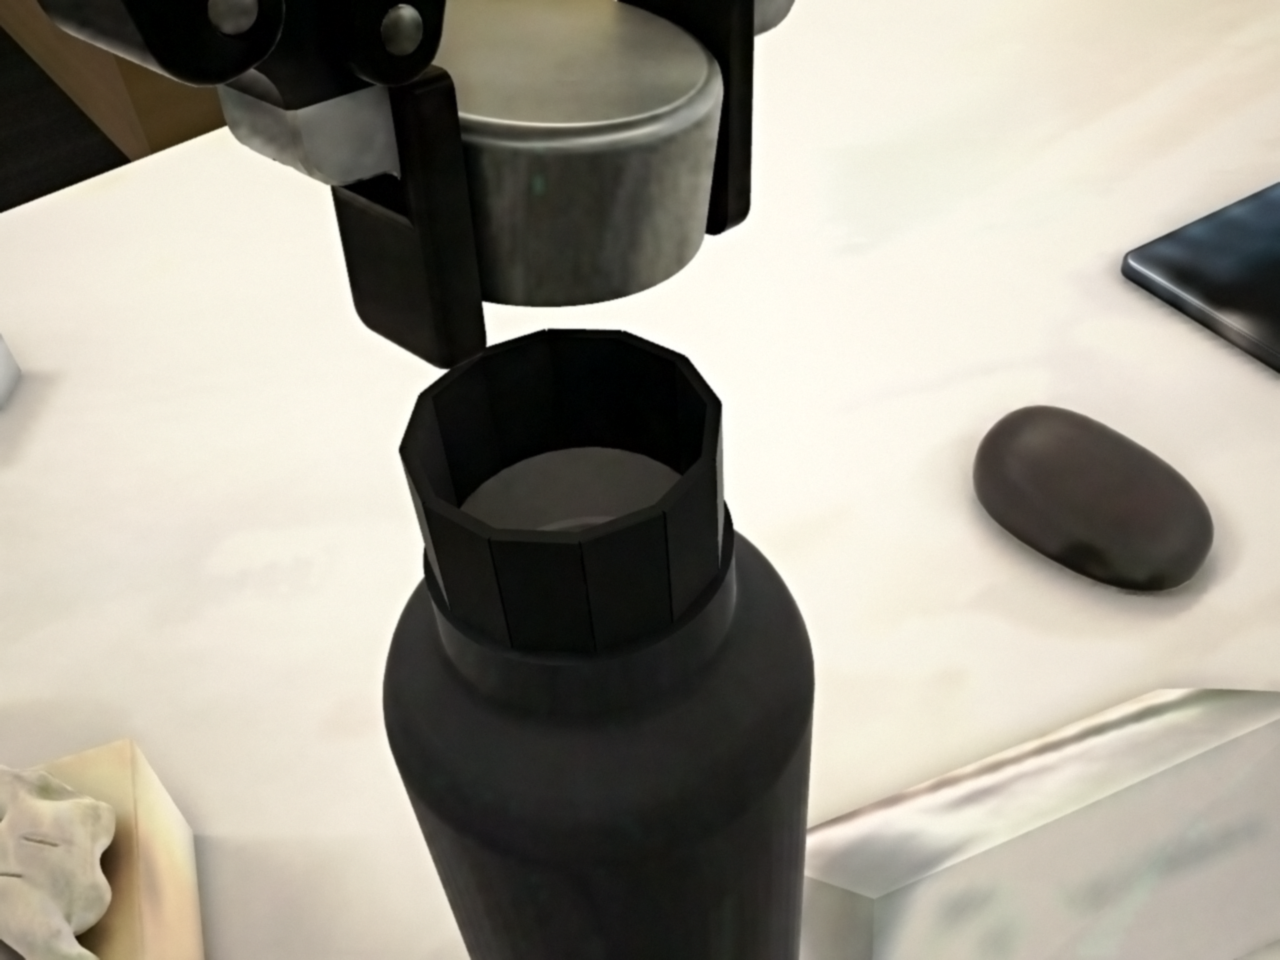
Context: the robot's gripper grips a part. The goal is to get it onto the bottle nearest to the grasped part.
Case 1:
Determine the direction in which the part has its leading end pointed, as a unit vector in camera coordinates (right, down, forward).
[-0.08, 0.75, 0.65]
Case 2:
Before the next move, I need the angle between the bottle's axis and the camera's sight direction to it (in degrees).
48 degrees
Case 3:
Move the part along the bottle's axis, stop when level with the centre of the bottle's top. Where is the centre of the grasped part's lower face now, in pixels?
(545, 294)
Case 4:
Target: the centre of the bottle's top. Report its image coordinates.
(561, 424)
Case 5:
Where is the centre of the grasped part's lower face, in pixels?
(533, 213)
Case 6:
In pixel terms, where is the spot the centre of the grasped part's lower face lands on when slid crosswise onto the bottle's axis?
(548, 341)
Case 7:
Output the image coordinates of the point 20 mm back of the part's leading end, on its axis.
(537, 79)
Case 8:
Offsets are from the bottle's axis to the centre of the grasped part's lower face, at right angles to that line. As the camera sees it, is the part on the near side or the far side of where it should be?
the far side
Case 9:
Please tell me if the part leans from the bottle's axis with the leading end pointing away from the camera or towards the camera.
towards
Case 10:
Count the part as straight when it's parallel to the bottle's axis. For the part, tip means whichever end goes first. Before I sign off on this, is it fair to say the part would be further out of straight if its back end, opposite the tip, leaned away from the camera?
Yes
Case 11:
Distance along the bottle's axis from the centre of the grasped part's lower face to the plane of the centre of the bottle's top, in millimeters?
14.4 mm
